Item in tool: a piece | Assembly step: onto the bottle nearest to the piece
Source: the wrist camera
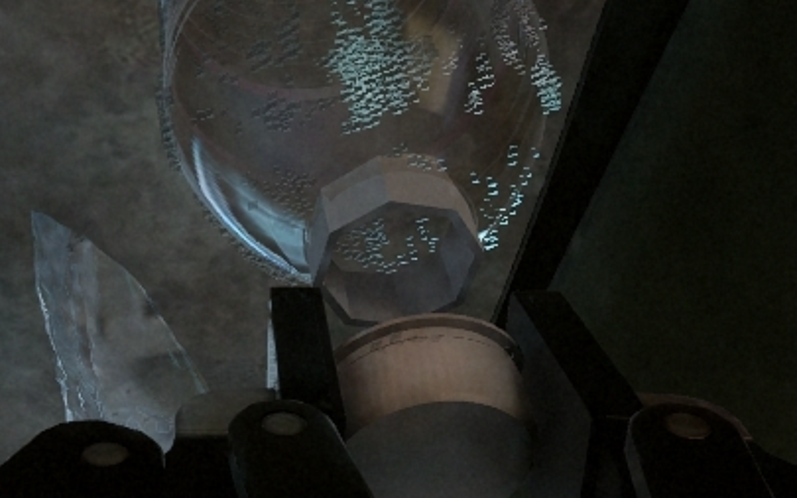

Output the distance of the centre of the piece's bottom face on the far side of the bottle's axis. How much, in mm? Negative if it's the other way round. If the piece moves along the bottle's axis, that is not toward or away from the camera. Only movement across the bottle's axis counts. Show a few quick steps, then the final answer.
Leading end at [415, 390], bottle at [398, 269]
Gap along the axis ≈ 16.7 mm
Pushed straight on, it lands at [395, 309]
Its miss has a component of 37.8 px to the far side
Scale that way ≈ 5.11 px/mm
Offset = 37.8 / 5.11 = 7.4 mm
=> 7.4
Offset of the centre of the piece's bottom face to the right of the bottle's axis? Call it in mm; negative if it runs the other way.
-1.8
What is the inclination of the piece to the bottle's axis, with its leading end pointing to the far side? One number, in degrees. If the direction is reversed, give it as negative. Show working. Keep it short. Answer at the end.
Leading end at [415, 390]
10 mm back along its center line: [430, 446]
If it were straight, that would be at [429, 444]
The difference has a component of 2.4 px to the far side
At about 5.06 px/mm, that's 2.4 / 5.06 = 0.5 mm
Its back end leans asin(0.5 / 10) = 3° that way, so its leading end points to the near side
=> -3
